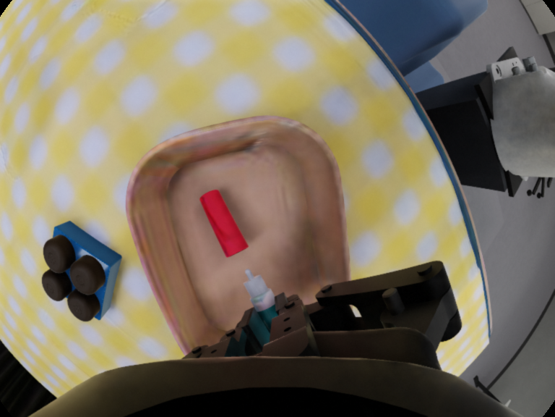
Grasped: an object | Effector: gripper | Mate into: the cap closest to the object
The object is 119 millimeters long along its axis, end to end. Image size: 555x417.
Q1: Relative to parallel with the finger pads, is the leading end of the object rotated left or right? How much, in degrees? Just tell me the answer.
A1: 0 degrees

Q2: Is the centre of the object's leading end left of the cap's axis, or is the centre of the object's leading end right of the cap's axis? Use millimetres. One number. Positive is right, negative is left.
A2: -0.1

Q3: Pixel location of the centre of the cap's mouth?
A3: (237, 252)

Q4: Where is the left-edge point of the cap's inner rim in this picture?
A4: (228, 257)

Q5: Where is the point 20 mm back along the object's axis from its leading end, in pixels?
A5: (261, 296)

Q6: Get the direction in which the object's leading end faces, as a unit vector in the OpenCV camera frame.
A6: [-0.47, -0.87, 0.13]

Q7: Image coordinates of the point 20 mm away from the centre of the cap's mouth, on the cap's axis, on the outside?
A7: (252, 279)

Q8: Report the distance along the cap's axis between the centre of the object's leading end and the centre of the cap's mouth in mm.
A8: 12.0 mm

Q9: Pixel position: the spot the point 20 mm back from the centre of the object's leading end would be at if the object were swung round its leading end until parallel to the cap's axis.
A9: (261, 296)
